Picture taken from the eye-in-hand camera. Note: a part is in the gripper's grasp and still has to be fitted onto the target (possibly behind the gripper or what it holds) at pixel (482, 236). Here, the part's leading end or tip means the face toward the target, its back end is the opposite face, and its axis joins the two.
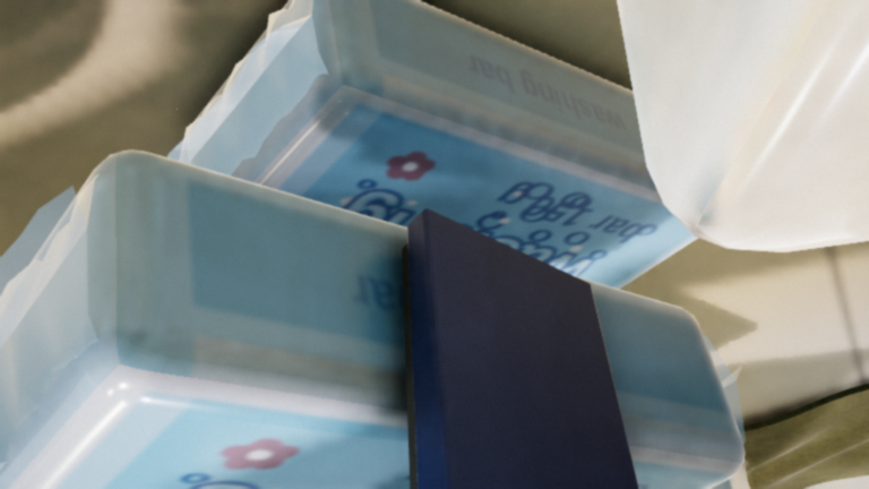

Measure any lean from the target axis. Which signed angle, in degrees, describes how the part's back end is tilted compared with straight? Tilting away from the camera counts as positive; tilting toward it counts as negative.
-4°
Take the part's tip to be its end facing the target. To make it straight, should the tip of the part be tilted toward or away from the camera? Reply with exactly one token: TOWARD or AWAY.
TOWARD
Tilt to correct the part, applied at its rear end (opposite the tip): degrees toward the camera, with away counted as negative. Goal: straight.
-4°
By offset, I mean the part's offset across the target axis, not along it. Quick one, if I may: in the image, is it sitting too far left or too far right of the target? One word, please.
left
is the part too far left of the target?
yes
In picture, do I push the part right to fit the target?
Yes
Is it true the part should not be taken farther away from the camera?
No
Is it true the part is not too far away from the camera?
Yes
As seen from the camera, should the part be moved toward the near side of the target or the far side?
far
